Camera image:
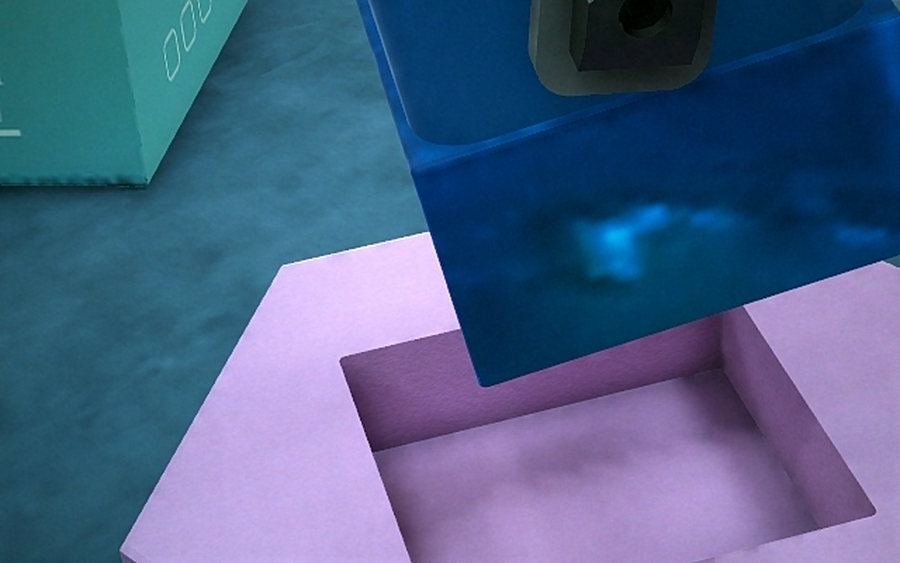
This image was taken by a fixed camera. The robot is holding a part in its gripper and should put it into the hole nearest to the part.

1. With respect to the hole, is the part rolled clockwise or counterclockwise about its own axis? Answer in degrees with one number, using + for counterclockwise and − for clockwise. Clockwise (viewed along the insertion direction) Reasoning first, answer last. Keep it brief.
Across its bottom, its midline runs from (437, 253) to (854, 119)
Matched to the hole, that would run from (440, 262) to (849, 112)
So it's rolled about 4° clockwise
Final answer: -4
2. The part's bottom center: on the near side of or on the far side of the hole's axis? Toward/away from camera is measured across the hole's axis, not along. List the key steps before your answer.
Bottom at (645, 186), hole at (590, 430)
Gap along the axis ≈ 49.8 mm
Pushed straight in, it lands at (661, 443)
Its miss has a component of 16.9 px to the near side
Scale that way ≈ 3.93 px/mm
Offset = 16.9 / 3.93 = 4.3 mm
Final answer: near side
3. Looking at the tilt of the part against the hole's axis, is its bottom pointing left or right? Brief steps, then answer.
Bottom at (645, 186)
10 mm back along its center line: (633, 133)
If it were straight, that would be at (642, 129)
The difference has a component of 9.6 px left
At about 6.87 px/mm, that's 9.6 / 6.87 = 1.4 mm
Its top leans asin(1.4 / 10) = 8° that way, so its bottom points right
Final answer: right
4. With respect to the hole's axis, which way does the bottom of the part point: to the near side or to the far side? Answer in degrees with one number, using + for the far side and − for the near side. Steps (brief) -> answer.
If it were straight, the part would be seen about 57° from end-on
It's seen about 53° from end-on
Its top leans 57 - 53 = 4° to the near side, so its bottom points to the far side
Final answer: 4
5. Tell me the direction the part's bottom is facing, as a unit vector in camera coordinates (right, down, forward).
[0.24, 0.75, 0.61]
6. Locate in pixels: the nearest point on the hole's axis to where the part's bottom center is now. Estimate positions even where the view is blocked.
(569, 177)
